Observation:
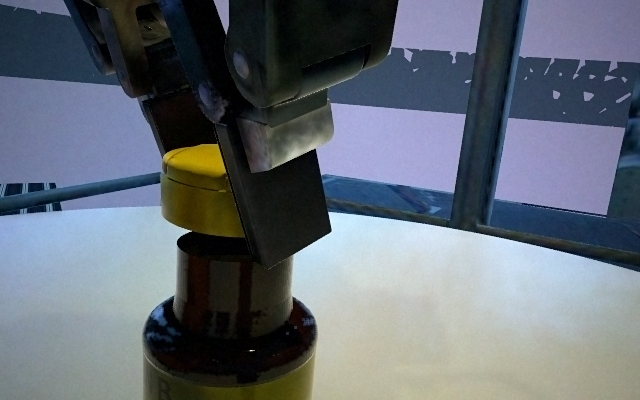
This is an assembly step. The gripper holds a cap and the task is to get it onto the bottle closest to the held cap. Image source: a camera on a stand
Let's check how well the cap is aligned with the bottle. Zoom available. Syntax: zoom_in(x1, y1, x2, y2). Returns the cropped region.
zoom_in(140, 120, 360, 340)
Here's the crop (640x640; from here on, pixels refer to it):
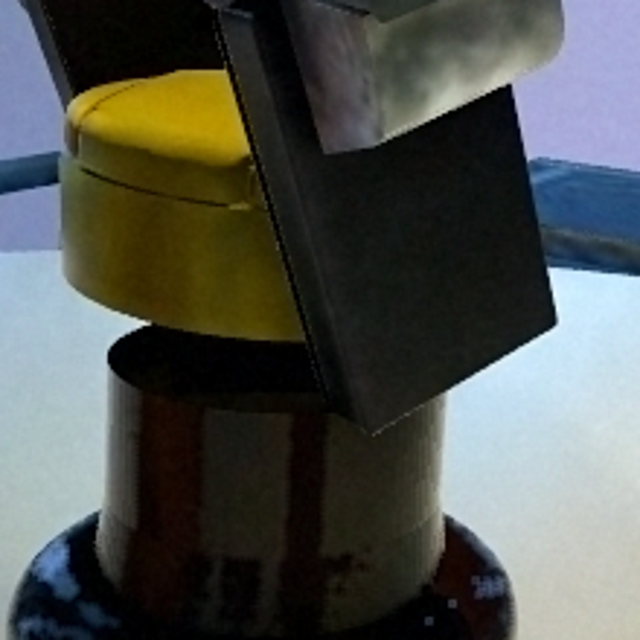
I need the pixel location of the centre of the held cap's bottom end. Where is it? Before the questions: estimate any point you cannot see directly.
[274, 270]
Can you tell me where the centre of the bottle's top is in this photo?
[282, 355]
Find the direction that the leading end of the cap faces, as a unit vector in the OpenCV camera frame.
[-0.12, 0.96, 0.26]
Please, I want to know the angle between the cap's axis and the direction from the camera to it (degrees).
73°
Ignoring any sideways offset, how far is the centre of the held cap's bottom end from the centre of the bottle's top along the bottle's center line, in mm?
7 mm
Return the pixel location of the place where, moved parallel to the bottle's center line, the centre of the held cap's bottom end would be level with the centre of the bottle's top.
[270, 341]
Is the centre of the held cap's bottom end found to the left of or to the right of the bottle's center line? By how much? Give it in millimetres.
Left, 1 mm
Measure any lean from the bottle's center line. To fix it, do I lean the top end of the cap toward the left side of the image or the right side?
Left side
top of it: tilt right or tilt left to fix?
left
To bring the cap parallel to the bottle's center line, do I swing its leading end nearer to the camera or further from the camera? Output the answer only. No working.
Nearer
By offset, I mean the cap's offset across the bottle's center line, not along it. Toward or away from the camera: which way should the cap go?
Toward the camera
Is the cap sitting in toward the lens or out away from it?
out
